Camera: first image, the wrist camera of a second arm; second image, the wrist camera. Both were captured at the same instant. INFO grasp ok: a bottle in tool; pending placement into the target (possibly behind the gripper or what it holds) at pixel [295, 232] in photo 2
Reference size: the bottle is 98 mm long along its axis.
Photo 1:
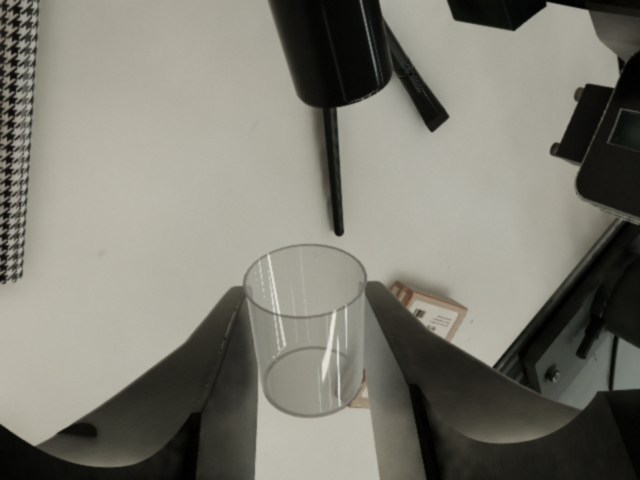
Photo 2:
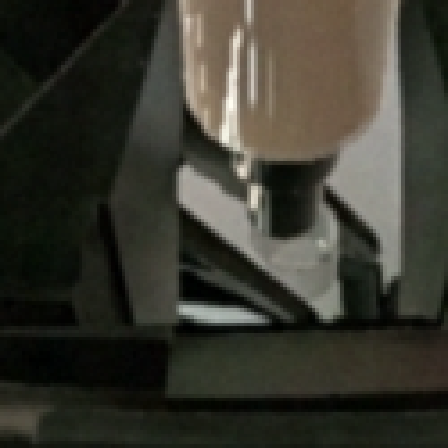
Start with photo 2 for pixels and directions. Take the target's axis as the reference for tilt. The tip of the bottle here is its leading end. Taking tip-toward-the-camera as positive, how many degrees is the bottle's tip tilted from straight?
11 degrees
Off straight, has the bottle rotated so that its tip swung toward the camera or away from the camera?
Toward the camera
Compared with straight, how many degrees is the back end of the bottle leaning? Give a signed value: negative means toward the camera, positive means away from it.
+11°
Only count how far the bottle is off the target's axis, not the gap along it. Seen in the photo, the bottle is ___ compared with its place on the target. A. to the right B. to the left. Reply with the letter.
B
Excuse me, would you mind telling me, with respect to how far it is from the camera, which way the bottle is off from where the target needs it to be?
Too near the camera
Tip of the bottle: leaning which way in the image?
Left
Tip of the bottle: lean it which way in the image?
Right
